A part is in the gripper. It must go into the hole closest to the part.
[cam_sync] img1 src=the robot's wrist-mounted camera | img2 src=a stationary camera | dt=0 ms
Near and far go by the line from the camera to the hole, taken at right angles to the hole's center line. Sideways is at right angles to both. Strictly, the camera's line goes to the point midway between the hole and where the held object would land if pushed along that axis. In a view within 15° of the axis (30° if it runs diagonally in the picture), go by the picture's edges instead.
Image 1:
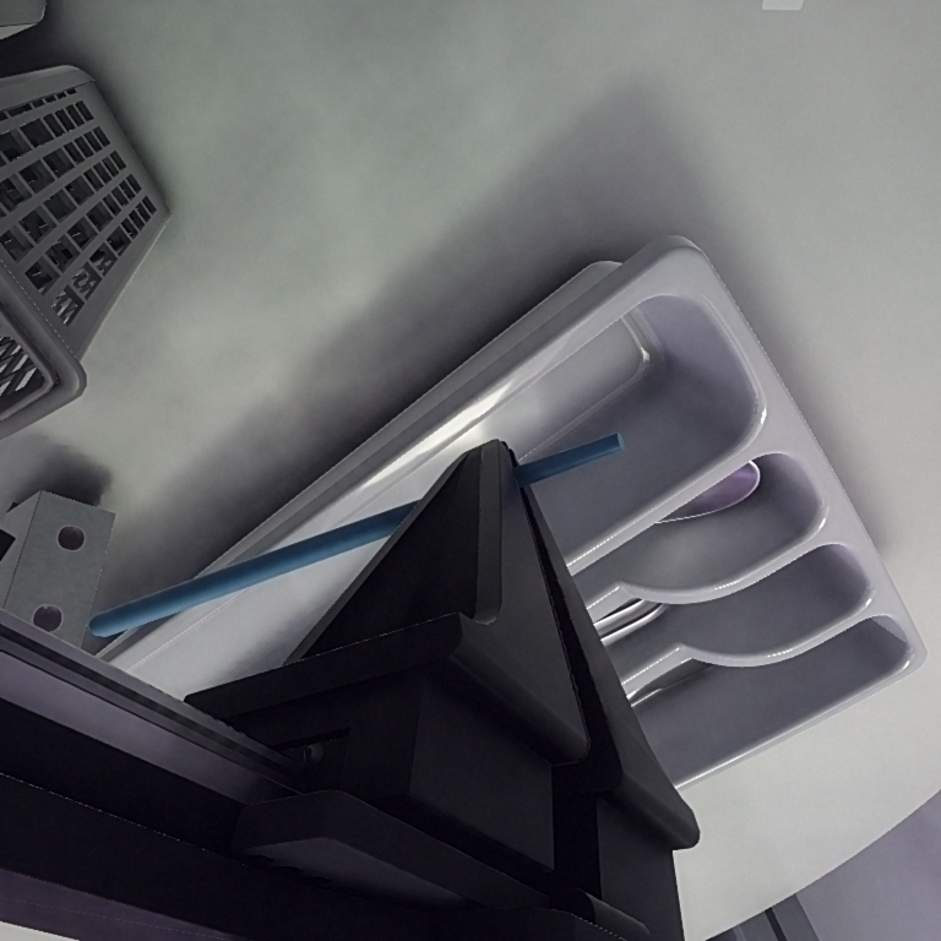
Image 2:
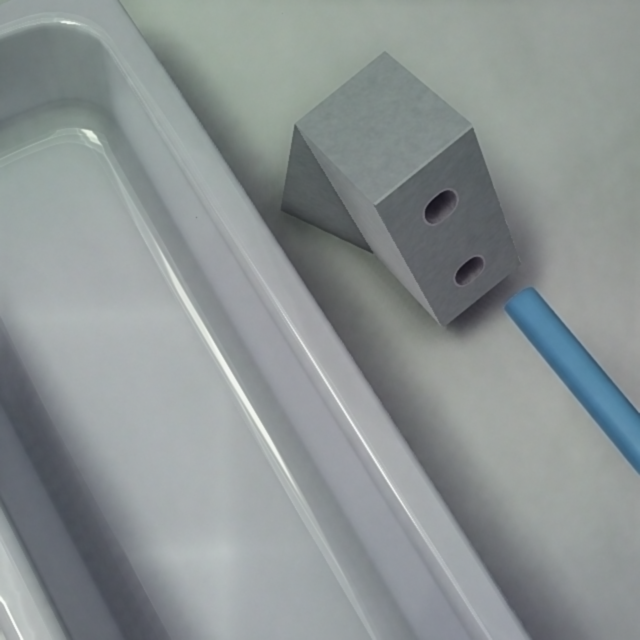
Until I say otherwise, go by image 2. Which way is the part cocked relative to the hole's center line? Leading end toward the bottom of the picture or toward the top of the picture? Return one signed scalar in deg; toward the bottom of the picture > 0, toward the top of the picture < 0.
-6

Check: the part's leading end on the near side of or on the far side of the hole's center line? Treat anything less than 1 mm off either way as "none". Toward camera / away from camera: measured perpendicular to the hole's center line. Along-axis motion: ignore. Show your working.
Image 2: leading end at (518, 298), hole at (440, 207)
Image 1: leading end at (100, 625), hole at (47, 618)
Let g be the gap along the axis, d the offset away from image 2's camera, and s the offset downward in image 2
s ≈ 2.5 mm
In image 2 it looks 24.5 mm out along the axis: 0.82 g + 0.57 d = 24.5
In image 1 it looks 8.5 mm across the axis (down is positive): -0.92 d + 0.4 s = 8.5
Solving: g = 35.5 mm, d = -8.2 mm
Answer: near side
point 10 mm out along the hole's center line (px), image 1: (59, 613)
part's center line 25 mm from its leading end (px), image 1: (146, 609)
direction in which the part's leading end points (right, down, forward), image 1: [-0.82, 0.31, 0.48]
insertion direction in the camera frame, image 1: [-0.77, 0.29, 0.57]
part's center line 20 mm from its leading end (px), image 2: (578, 371)
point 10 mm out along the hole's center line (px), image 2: (466, 232)
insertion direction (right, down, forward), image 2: [-0.52, -0.64, 0.57]
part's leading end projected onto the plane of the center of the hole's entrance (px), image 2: (418, 201)
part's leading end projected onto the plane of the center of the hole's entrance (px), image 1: (54, 641)
